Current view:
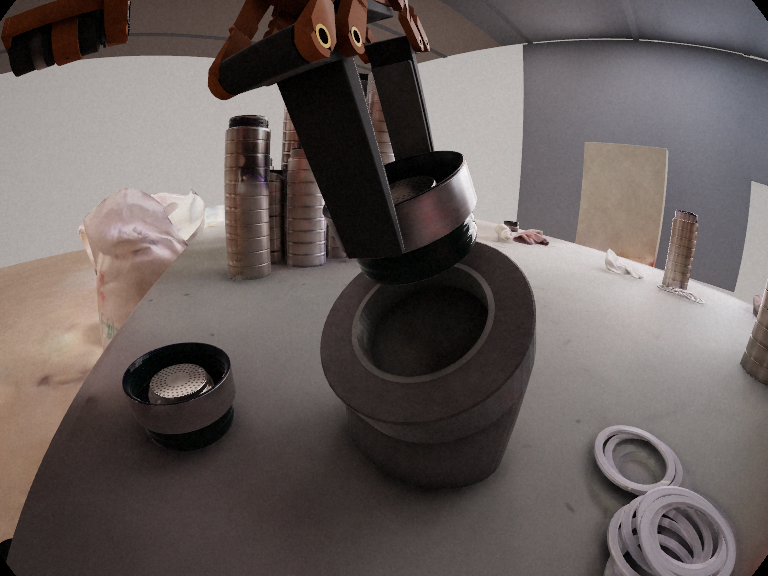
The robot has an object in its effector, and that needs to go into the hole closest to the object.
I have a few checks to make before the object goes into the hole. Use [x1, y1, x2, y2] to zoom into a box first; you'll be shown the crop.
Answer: [280, 90, 600, 410]
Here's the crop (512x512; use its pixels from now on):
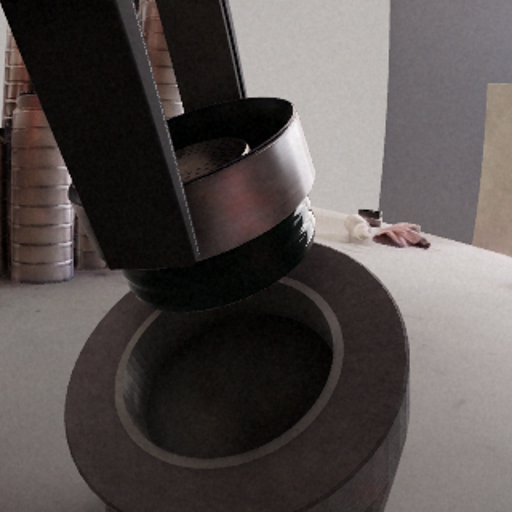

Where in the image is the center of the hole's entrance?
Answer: (223, 358)

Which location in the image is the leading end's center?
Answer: (221, 251)

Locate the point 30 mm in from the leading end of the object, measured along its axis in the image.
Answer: (186, 164)

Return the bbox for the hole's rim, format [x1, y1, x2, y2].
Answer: [123, 278, 332, 458]

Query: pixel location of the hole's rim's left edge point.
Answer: (124, 401)

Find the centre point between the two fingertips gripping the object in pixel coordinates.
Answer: (201, 210)

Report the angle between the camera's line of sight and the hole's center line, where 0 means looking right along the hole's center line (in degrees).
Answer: 41 deg

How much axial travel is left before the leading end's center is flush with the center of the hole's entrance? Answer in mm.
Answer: 9.7 mm

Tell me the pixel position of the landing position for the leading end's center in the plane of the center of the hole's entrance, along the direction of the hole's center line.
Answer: (230, 273)

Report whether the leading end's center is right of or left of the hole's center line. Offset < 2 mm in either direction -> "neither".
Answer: Right

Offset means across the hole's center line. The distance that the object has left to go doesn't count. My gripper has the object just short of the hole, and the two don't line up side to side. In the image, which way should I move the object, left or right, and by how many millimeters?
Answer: Left, 12.4 mm

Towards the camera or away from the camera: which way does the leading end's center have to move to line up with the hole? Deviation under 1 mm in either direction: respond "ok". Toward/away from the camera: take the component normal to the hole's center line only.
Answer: Towards

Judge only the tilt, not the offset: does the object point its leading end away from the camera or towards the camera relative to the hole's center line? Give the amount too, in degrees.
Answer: Towards, 10 deg

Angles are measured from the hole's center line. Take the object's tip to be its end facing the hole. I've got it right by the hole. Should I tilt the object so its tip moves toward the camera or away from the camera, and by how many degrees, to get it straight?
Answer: Tip away from the camera, 10°

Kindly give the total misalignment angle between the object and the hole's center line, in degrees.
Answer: 10 deg
